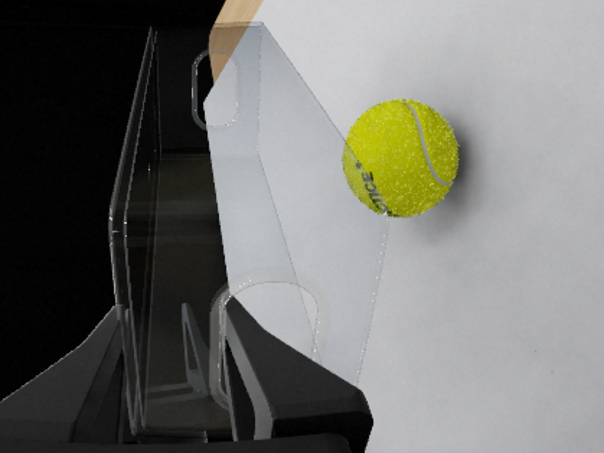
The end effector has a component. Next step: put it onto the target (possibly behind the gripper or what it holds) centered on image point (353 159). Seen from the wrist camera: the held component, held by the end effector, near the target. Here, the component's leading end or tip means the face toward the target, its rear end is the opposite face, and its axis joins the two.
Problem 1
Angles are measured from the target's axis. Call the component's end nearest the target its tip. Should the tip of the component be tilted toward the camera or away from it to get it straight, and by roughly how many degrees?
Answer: Away from the camera, 15.7°

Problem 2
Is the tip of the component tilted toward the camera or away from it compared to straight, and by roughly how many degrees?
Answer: Toward the camera, 15.7°

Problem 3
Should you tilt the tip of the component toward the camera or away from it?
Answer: away

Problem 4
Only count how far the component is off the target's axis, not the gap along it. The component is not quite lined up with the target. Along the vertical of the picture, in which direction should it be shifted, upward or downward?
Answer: Upward

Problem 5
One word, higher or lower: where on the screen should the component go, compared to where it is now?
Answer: higher

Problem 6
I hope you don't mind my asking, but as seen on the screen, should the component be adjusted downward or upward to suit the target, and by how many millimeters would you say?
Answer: Upward, 4 mm

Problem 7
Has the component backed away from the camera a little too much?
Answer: No
